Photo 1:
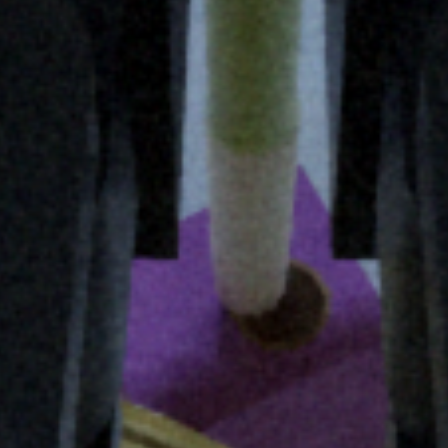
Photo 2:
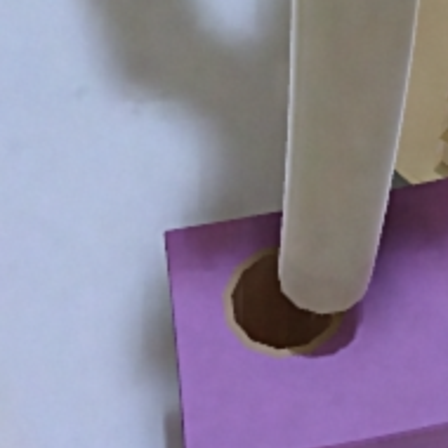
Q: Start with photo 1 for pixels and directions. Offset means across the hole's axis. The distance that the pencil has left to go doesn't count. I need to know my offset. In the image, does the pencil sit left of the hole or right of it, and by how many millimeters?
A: Left of it, 3.2 mm

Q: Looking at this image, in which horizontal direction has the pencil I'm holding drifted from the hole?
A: To the left.

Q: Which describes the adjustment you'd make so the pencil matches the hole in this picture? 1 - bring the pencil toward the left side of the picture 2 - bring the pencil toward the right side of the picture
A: 2

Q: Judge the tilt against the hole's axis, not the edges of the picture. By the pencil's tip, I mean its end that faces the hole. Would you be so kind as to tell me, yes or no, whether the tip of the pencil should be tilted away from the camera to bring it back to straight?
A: No

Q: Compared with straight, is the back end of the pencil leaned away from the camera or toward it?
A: Toward the camera
